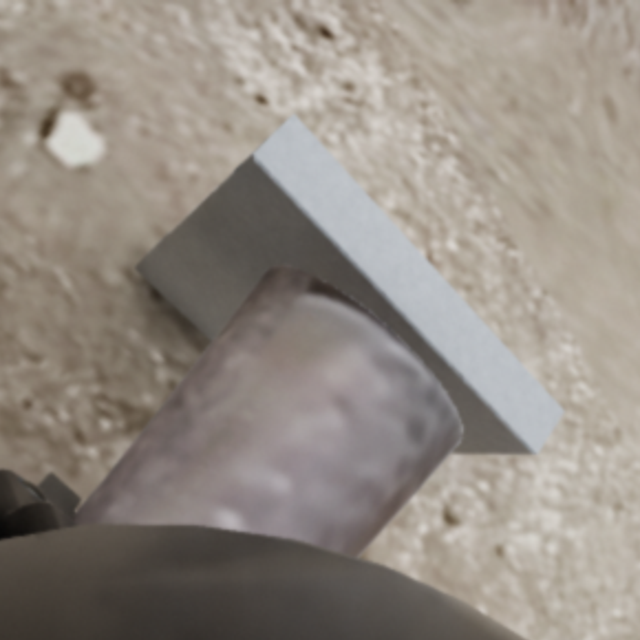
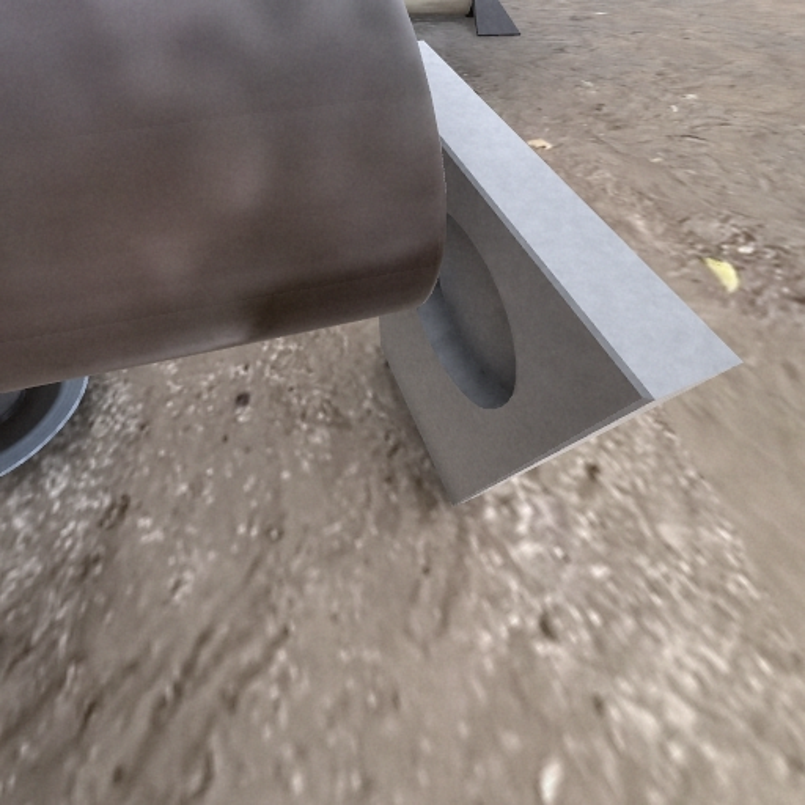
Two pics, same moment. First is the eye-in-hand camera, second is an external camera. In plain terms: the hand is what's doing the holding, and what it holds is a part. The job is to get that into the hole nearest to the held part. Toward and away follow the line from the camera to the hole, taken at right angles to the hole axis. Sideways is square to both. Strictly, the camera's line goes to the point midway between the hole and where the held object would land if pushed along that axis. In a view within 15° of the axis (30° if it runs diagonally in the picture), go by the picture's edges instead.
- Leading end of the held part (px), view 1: (363, 356)
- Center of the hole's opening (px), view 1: (365, 352)
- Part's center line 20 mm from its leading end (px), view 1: (308, 424)
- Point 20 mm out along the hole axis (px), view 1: (321, 408)
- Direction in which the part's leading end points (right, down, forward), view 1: [0.58, -0.72, 0.38]
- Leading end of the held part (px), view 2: (370, 152)
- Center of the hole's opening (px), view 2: (447, 309)
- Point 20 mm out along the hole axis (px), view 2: (374, 331)
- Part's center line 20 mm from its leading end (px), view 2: (244, 176)
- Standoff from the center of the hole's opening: 15.4 mm
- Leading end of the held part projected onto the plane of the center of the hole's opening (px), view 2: (455, 136)
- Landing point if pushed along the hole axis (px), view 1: (402, 307)

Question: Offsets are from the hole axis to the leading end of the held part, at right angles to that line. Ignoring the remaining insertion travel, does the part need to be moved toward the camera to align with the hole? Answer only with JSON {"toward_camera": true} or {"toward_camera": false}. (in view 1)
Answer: {"toward_camera": false}

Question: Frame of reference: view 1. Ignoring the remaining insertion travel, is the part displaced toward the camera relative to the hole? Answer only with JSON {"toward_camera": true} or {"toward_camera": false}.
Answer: {"toward_camera": true}
